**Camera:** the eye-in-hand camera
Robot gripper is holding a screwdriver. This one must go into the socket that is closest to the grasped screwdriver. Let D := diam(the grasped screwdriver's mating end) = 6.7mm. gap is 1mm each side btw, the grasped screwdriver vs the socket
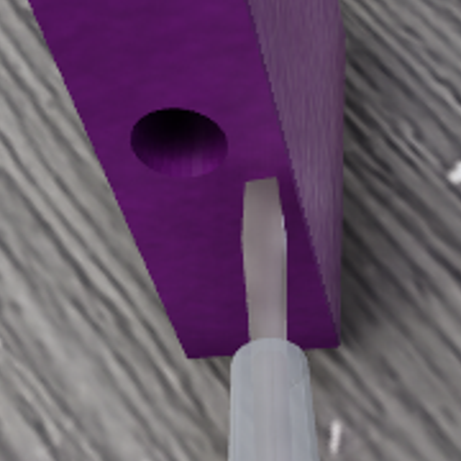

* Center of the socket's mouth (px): [179, 143]
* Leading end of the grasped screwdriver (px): [261, 181]
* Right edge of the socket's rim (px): [228, 148]
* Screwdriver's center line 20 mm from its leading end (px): [268, 336]
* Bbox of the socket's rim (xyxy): [130, 108, 227, 177]
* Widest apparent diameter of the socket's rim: 98 px
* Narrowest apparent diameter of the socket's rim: 68 px
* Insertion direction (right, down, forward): [0.02, -0.91, 0.42]
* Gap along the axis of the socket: 0.09 cm
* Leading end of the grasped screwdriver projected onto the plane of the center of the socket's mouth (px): [261, 174]
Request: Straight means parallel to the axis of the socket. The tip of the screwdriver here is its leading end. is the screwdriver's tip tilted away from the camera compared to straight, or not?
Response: yes
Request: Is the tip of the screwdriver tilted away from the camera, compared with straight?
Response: Yes
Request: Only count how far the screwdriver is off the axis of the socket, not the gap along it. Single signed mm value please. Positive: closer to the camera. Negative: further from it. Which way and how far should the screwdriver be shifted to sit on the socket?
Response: 2.9
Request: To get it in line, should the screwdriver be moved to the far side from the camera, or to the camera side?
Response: To the camera side, 2.9 mm.
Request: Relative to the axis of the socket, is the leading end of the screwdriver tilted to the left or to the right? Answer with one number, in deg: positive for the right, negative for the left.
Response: -3
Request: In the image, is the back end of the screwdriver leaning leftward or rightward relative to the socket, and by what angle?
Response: Rightward, 3°
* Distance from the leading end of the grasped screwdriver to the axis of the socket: 0.80 cm
